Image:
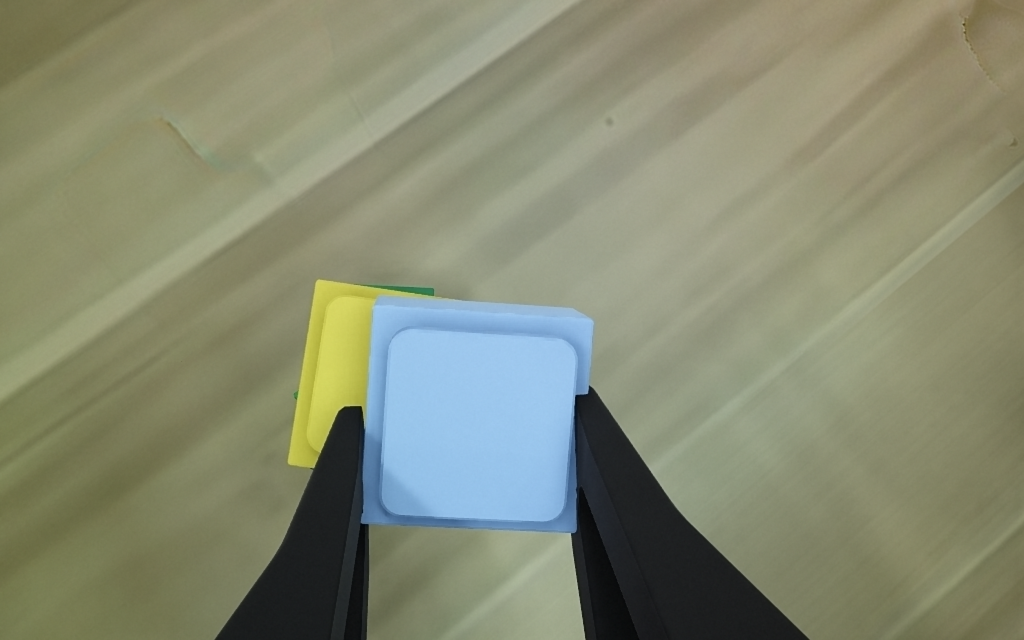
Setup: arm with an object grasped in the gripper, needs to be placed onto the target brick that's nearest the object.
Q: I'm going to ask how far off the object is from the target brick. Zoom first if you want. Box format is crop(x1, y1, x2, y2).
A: crop(260, 130, 770, 640)
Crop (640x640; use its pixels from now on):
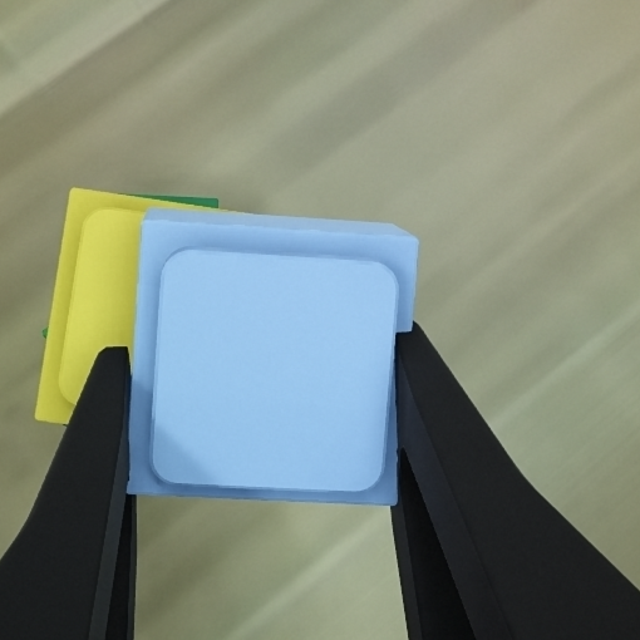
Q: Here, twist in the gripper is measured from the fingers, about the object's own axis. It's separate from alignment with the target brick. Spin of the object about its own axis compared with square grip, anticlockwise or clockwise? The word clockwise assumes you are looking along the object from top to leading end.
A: clockwise
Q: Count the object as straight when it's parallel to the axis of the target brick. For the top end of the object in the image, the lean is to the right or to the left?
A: left
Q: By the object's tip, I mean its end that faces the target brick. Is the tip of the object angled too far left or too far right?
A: Too far right
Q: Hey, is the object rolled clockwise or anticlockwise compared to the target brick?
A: anticlockwise
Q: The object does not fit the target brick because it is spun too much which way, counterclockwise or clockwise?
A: counterclockwise
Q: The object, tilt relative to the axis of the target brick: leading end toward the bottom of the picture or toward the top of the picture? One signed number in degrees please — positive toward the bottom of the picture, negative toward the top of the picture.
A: -13
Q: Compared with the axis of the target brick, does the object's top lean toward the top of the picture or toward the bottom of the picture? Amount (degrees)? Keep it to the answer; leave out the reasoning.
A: 13° down
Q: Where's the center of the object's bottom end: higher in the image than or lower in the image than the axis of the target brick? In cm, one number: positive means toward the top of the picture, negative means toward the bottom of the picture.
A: -0.31
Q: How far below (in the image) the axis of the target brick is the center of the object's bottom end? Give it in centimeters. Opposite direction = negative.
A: 0.31
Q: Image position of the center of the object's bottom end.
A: (263, 337)
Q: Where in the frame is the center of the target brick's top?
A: (170, 315)
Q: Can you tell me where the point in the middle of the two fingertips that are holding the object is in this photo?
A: (257, 361)
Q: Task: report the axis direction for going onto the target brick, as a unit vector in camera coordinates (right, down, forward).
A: [-0.14, 0.12, 0.98]
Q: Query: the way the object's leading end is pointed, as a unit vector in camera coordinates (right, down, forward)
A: [-0.10, -0.10, 0.99]
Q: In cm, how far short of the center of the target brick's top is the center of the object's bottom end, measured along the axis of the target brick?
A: Hard to tell when looking along the axis: about 0.00 to 1.60 cm. A side view would settle it.
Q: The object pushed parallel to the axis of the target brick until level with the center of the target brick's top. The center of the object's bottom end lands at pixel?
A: (259, 339)
